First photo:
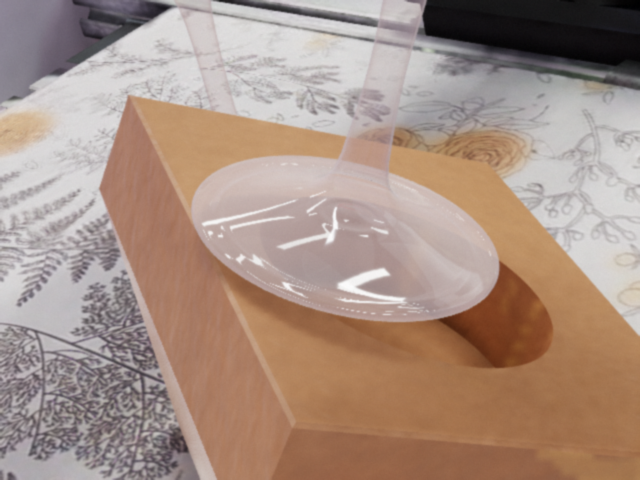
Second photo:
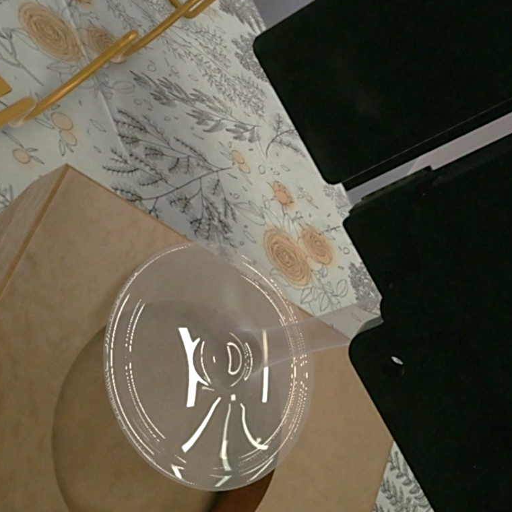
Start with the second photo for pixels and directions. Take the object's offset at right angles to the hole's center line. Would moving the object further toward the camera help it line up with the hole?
Yes
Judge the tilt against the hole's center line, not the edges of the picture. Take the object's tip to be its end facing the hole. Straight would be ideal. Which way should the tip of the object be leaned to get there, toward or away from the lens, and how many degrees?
Away from the lens, 3°
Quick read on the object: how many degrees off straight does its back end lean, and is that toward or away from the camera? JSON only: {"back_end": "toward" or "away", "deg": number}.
{"back_end": "away", "deg": 3}
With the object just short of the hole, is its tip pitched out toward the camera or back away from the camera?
Out toward the camera
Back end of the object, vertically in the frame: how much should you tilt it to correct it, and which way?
7°, down
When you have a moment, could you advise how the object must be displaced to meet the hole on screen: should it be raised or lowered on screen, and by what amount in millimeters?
Lowered, 18.9 mm
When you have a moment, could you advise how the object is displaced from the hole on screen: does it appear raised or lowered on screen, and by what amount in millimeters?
Raised, 18.9 mm
